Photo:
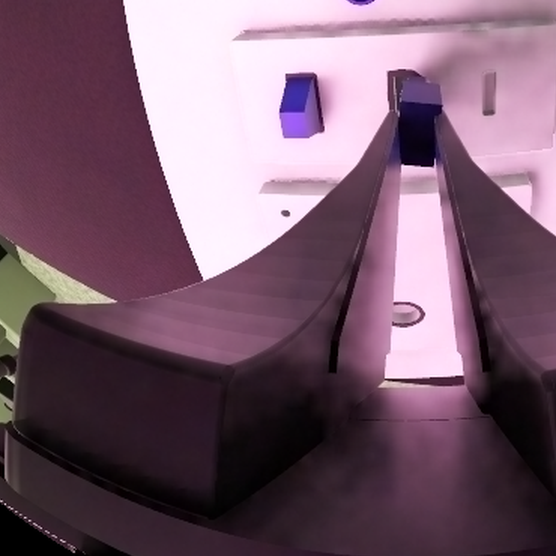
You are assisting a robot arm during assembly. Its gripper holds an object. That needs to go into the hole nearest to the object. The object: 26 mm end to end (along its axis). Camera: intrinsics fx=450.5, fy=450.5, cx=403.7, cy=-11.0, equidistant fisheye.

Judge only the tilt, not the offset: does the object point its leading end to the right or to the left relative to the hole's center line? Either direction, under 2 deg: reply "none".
none

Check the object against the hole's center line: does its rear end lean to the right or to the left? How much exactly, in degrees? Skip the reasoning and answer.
1 deg left

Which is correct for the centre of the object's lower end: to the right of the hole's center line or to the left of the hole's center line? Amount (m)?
0.003 m right

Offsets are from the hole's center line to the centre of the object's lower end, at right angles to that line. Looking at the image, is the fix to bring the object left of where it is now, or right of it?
The fix is to bring it left.

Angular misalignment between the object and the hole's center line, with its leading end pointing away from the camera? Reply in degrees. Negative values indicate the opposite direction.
1

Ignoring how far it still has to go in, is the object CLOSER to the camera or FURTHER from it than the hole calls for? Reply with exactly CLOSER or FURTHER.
CLOSER

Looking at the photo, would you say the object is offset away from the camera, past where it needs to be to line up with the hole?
No

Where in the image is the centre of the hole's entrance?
[408, 100]

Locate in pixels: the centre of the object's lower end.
[417, 99]

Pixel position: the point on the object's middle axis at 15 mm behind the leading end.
[417, 118]

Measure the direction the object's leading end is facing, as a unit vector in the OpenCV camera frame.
[0.03, -0.17, 0.98]

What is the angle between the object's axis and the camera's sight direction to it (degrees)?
24

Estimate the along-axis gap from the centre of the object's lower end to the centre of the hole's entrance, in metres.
0.004

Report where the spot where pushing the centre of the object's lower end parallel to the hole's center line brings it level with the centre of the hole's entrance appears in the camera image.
[417, 94]
